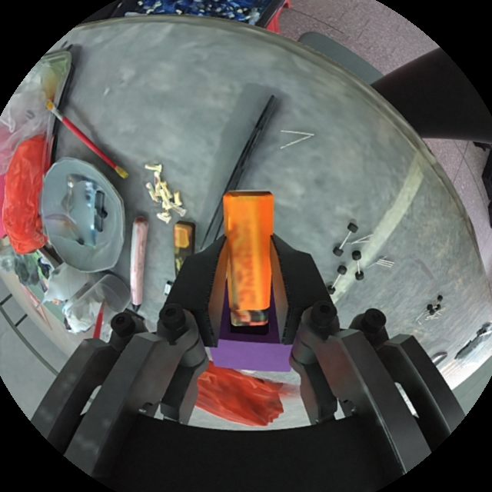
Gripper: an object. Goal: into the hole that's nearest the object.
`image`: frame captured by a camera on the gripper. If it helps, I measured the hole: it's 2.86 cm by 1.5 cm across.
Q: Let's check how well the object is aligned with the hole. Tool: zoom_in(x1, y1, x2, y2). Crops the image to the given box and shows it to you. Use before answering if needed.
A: zoom_in(150, 160, 370, 380)
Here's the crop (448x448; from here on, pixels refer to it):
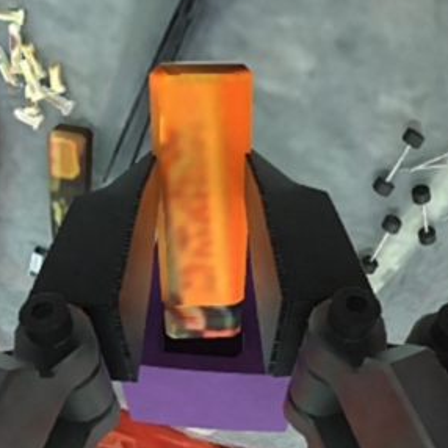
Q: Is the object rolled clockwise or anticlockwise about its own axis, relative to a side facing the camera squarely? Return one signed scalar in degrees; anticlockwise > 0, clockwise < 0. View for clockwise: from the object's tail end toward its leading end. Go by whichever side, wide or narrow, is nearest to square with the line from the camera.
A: 2
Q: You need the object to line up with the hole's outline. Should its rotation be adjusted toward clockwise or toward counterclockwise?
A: It should be adjusted toward clockwise.
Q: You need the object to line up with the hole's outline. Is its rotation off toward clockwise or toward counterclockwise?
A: It's off toward counterclockwise.
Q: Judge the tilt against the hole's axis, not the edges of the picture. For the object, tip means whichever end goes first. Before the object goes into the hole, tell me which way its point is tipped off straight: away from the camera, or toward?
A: Toward
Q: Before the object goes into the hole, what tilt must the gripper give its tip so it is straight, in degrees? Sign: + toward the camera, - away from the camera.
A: -6°
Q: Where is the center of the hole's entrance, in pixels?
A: (200, 337)
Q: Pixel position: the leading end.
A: (202, 330)
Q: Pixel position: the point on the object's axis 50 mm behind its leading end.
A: (201, 187)
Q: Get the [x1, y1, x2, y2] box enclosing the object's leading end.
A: [168, 319, 237, 341]
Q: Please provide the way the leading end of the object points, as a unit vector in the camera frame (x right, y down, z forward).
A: [0.01, 0.94, 0.35]
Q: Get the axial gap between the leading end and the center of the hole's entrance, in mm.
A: 3 mm
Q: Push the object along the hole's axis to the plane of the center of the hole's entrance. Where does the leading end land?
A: (202, 336)
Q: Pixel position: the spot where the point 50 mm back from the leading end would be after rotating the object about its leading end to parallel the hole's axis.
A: (202, 196)
